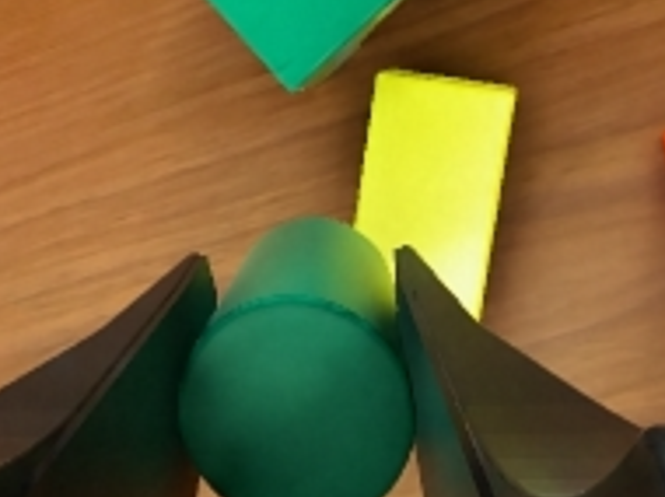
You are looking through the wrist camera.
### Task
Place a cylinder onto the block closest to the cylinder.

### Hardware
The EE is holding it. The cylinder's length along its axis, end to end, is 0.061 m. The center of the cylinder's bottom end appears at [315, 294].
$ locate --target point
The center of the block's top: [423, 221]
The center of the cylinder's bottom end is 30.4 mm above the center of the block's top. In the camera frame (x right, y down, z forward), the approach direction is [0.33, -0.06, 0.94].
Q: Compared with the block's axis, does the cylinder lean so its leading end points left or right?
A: Left

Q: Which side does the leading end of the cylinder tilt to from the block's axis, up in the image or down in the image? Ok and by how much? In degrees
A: 2 degrees down

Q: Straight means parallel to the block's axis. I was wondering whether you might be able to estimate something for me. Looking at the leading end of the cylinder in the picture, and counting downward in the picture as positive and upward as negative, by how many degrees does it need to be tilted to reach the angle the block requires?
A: -2°

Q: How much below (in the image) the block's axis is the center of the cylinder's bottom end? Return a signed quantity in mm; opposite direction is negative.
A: 8.7

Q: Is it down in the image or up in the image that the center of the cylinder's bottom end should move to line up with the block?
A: Up

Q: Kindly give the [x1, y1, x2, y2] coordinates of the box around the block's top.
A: [336, 70, 516, 373]

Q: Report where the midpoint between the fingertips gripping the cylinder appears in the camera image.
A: [294, 268]

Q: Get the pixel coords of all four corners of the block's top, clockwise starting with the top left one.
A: [376, 70], [516, 92], [470, 373], [336, 340]

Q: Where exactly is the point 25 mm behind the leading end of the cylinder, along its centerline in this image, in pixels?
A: [310, 335]

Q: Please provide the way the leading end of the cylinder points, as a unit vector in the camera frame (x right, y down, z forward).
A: [0.15, -0.03, 0.99]
